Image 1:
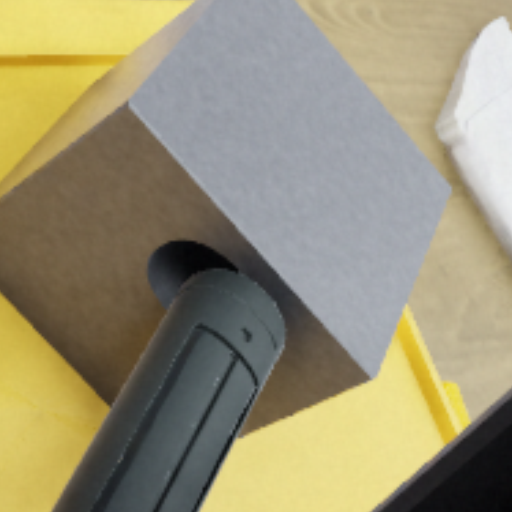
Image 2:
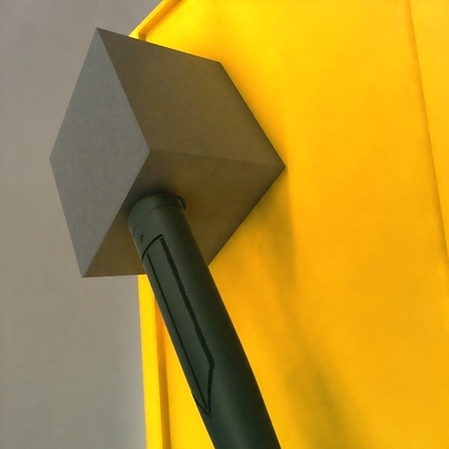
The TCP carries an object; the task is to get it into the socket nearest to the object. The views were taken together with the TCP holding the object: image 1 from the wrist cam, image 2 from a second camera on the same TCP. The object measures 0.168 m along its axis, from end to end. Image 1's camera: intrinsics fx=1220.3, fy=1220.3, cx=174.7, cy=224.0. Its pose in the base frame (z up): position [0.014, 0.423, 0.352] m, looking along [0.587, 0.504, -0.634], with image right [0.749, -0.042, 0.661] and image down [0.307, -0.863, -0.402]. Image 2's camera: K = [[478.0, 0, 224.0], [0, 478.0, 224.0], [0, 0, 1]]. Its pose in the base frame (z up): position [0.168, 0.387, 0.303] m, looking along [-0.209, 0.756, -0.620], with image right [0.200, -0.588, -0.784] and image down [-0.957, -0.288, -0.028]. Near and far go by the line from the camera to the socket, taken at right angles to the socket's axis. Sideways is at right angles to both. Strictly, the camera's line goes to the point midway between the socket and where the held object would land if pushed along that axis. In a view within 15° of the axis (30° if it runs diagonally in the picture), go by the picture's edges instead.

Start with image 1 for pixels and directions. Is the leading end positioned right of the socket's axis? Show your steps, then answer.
Leading end at (237, 308), socket at (204, 294)
Gap along the axis ≈ 0.8 mm
Pushed straight in, it lands at (239, 305)
Its miss has a component of 35.0 px right
Scale that way ≈ 6.31 px/mm
Offset = 35.0 / 6.31 = 5.5 mm
Answer: yes

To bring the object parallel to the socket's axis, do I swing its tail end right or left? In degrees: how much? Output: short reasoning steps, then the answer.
Leading end at (237, 308)
30 mm back along its center line: (165, 437)
If it were straight, that would be at (164, 437)
The difference has a component of 1.8 px right
At about 7.2 px/mm, that's 1.8 / 7.2 = 0.2 mm
Its tail end leans asin(0.2 / 30) = 0° that way
Answer: 0°
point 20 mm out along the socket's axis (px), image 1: (155, 374)
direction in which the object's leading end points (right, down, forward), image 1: [0.37, -0.55, 0.75]
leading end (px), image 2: (152, 209)
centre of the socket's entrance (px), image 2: (157, 217)
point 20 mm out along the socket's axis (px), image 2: (178, 270)
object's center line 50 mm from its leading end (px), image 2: (213, 363)
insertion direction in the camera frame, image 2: [-0.38, -0.77, 0.51]
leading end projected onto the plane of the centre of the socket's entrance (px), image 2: (151, 207)
